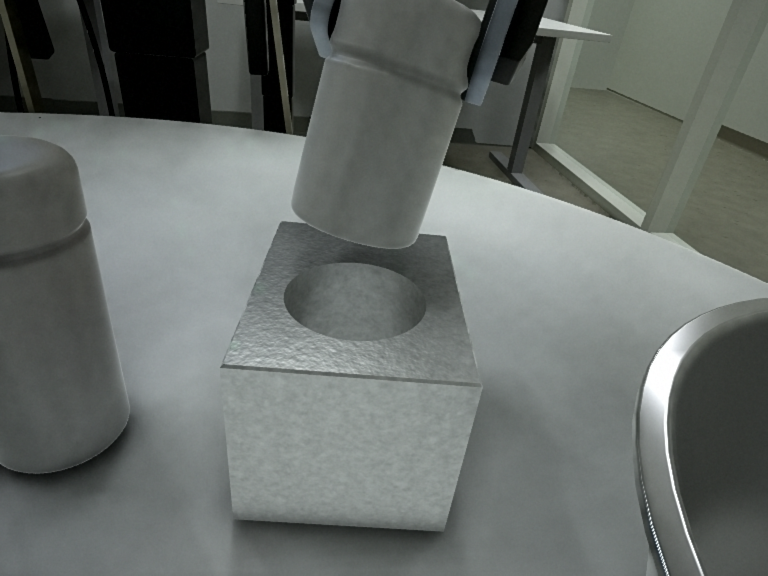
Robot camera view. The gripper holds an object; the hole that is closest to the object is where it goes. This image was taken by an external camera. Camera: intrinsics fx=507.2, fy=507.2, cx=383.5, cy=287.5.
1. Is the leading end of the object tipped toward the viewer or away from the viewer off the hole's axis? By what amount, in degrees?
11.1° toward

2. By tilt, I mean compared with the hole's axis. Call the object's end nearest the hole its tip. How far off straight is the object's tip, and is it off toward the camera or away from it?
11.1°, toward the camera

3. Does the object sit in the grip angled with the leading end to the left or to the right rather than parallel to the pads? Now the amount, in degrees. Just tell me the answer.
0.3° right

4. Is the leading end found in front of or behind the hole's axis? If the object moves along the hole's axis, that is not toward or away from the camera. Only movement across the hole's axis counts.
behind

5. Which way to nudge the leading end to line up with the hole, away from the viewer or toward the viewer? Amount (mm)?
16.2 mm toward

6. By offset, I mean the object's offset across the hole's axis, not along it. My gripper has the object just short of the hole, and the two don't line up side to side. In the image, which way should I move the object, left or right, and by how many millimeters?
Right, 2.4 mm

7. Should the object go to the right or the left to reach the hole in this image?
The right

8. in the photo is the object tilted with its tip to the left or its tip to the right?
left

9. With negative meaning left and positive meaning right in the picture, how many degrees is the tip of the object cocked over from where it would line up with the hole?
-11.4°
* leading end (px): (352, 226)
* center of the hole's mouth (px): (355, 297)
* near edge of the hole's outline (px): (353, 340)
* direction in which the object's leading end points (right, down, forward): [-0.29, 0.90, 0.33]
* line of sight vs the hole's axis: 57.2°
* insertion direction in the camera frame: [-0.10, 0.85, 0.52]
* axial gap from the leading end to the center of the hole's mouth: 13.3 mm
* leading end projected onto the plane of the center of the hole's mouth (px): (349, 267)
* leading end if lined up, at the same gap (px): (359, 254)
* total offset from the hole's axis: 16.4 mm
